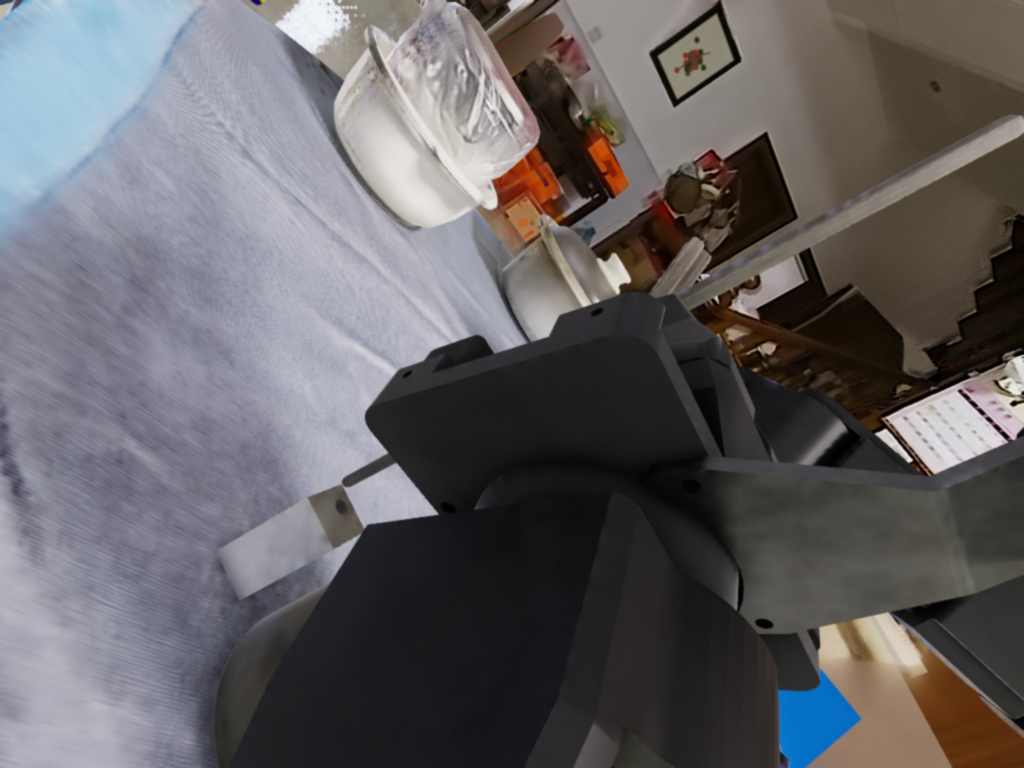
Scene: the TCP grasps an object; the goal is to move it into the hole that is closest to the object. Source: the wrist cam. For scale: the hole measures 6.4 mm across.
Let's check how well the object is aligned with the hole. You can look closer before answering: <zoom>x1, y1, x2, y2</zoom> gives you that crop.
<zoom>250, 410, 390, 550</zoom>
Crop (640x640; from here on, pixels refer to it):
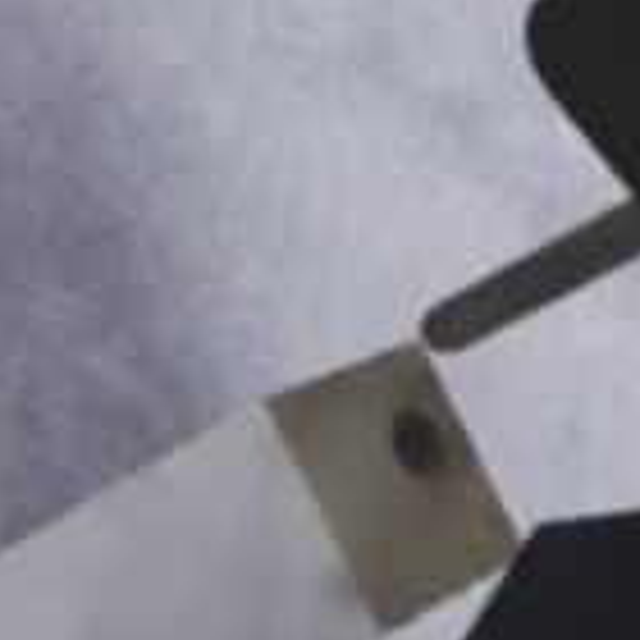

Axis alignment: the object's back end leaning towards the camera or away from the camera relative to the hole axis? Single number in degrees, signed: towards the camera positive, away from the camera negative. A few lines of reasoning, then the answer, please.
If it were straight, the object would be seen about 54° from end-on
It's seen about 61° from end-on
Its back end leans 61 - 54 = 7° away from the camera, so its leading end points towards the camera
=> -7

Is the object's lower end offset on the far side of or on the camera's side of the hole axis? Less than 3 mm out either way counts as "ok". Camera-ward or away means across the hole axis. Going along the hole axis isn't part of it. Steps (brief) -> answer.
Leading end at (431, 336), hole at (419, 445)
Gap along the axis ≈ 7.3 mm
Pushed straight in, it lands at (367, 374)
Its miss has a component of 10.0 px towards the camera
Scale that way ≈ 7.69 px/mm
Offset = 10.0 / 7.69 = 1.3 mm
=> ok

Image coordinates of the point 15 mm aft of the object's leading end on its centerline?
(581, 256)

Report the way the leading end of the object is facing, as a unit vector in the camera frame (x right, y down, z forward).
[-0.87, 0.47, 0.18]

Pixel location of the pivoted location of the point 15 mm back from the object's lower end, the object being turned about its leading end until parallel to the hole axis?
(567, 256)
